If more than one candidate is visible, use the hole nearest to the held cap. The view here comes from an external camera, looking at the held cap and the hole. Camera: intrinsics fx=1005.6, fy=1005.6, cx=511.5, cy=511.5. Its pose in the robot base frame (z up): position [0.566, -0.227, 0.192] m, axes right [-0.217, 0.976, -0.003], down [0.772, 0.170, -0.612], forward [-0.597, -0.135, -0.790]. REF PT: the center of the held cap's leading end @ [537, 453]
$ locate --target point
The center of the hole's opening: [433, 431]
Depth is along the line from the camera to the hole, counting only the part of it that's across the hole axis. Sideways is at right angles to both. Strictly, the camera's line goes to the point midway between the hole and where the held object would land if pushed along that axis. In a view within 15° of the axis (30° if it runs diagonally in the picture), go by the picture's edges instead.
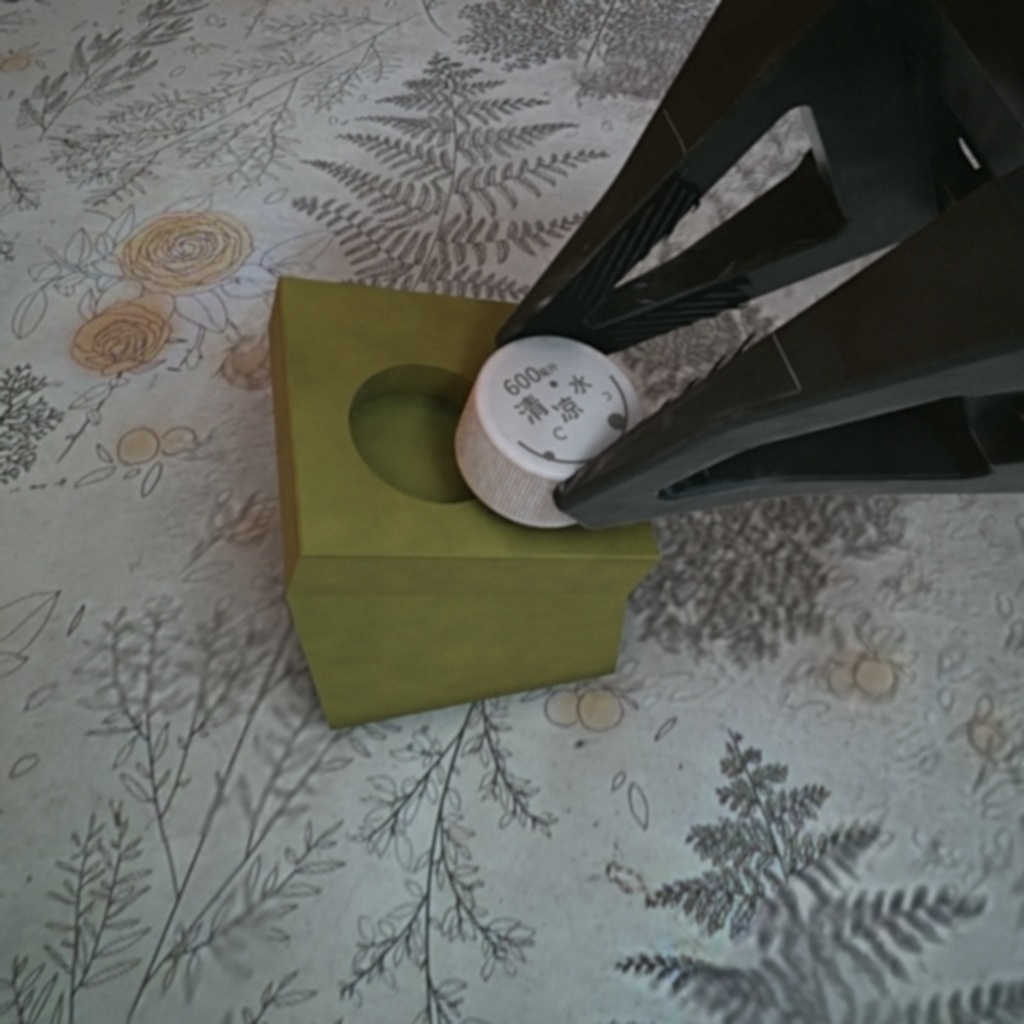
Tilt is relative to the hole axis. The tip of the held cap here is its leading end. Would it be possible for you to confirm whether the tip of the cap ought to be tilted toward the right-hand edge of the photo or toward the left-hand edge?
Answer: It ought to be tilted toward the left-hand edge.
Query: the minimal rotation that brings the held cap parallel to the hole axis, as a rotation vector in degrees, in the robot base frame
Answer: [-5, -5, 2]
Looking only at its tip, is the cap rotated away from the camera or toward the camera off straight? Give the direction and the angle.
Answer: Away from the camera, 6°
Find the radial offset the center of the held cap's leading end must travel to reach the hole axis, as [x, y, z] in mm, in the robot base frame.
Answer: [-0.5, -16.9, 6.2]
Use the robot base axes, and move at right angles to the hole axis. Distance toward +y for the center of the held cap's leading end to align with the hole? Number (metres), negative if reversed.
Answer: -0.017
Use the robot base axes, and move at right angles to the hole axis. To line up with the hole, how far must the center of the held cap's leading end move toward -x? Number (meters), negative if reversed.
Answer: 0.001
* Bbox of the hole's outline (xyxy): [348, 364, 513, 503]
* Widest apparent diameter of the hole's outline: 171 px
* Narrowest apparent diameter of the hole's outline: 131 px
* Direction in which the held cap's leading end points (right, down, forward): [-0.23, 0.47, 0.85]
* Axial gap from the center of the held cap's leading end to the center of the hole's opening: 0.006 m
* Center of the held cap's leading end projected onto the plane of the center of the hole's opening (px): [525, 471]
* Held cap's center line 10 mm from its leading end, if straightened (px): [559, 419]
